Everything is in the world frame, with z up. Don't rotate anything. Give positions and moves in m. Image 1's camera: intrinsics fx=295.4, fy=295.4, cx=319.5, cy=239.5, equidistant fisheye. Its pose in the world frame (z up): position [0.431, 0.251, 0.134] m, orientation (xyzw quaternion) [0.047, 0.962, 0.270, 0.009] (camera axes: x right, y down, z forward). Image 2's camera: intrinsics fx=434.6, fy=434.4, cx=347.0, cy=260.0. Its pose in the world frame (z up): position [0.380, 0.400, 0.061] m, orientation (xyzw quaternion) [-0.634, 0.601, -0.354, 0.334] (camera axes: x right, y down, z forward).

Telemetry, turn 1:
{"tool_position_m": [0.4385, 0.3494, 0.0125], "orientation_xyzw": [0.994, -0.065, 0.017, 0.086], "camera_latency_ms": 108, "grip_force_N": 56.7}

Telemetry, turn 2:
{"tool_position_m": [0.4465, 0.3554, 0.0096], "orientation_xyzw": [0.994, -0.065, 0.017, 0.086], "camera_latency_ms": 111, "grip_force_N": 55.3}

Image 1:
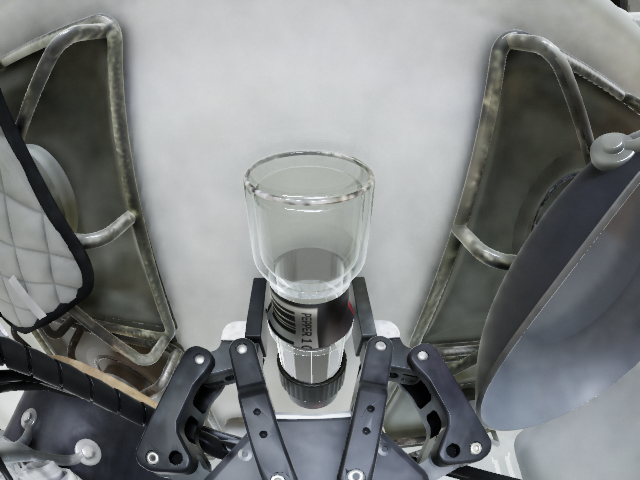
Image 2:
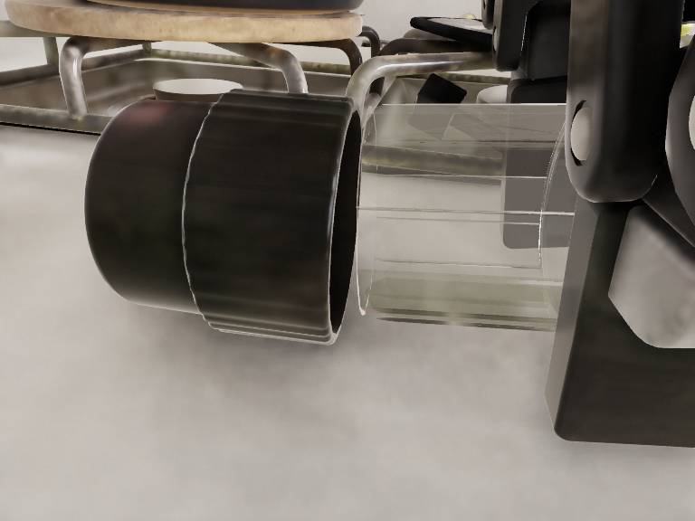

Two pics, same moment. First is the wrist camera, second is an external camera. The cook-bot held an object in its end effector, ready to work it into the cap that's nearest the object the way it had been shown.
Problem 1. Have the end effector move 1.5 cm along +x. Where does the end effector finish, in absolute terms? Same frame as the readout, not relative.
[0.4615, 0.3554, 0.0096]
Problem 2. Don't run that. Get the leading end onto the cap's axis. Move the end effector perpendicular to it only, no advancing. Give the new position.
[0.4461, 0.3554, 0.0072]
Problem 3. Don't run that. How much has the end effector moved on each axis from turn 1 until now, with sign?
[0.0080, 0.0060, -0.0029]
